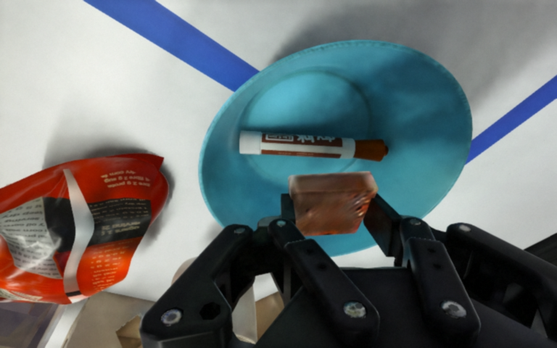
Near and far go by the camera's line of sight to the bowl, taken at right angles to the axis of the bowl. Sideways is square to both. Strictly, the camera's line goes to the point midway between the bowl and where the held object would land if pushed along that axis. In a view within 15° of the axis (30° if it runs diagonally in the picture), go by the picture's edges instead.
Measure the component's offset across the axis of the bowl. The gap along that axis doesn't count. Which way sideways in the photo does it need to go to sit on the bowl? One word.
right
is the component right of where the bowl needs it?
no
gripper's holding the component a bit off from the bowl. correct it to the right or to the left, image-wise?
to the right
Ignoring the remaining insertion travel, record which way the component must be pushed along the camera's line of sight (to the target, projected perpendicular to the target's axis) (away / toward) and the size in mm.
Toward, 2.6 mm
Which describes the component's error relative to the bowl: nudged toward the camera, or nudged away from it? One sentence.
It's nudged away from the camera.
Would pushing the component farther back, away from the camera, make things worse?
Yes
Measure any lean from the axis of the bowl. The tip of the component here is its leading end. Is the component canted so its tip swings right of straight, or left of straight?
Right
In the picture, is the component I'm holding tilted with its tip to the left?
No
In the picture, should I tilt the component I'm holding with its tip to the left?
Yes
